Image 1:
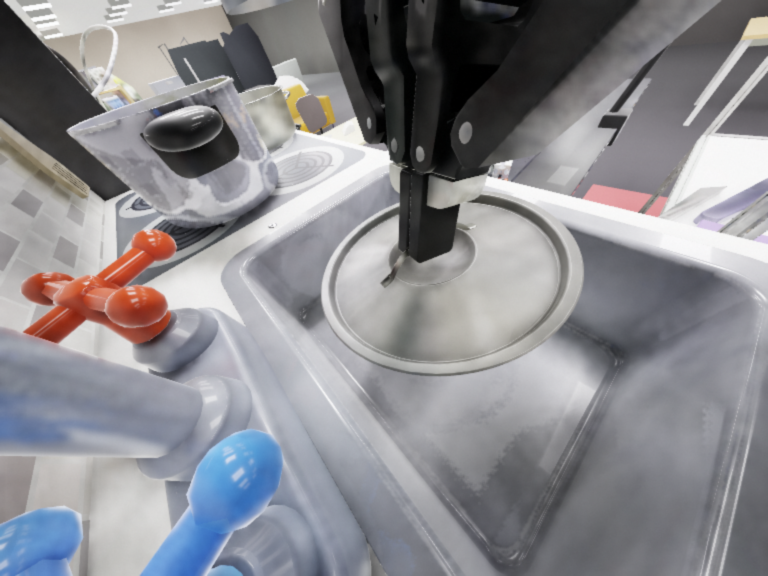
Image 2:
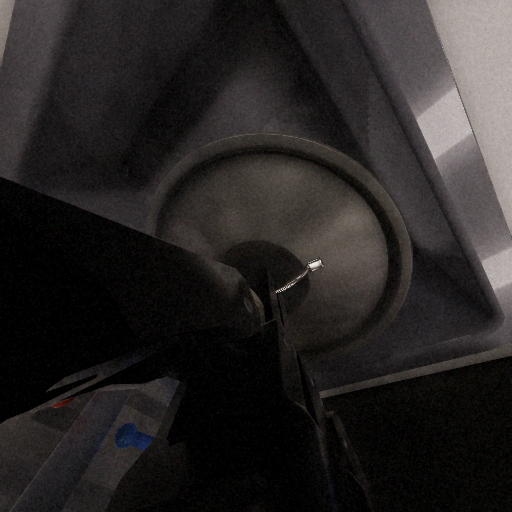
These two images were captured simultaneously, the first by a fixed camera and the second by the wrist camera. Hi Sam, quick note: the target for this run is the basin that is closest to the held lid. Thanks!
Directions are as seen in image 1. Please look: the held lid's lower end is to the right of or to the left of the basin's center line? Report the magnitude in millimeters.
Right, 2 mm
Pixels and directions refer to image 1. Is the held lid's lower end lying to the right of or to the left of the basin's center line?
Right
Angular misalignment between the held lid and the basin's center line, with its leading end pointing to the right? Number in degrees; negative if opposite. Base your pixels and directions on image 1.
6
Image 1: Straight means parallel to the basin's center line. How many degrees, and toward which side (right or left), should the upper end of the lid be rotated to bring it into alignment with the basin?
6° to the right
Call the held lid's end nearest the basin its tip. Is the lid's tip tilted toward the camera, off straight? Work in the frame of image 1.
Yes.
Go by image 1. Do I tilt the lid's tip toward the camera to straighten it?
No.
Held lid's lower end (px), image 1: x=432, y=265
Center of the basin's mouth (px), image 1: x=428, y=273
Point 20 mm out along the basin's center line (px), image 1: x=427, y=246
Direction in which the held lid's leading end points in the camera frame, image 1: [0.28, 0.63, 0.73]
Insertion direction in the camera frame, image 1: [0.17, 0.61, 0.77]
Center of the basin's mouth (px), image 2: x=261, y=262
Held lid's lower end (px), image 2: x=264, y=271
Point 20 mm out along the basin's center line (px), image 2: x=257, y=287
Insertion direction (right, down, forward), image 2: [0.14, -0.54, 0.83]
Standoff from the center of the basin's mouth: 7 mm
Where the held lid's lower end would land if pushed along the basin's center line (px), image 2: x=265, y=263
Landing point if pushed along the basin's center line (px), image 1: x=432, y=273
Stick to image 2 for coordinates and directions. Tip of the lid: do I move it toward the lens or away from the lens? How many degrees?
Toward the lens, 2°
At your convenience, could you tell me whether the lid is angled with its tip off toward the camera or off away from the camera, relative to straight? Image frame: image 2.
Away
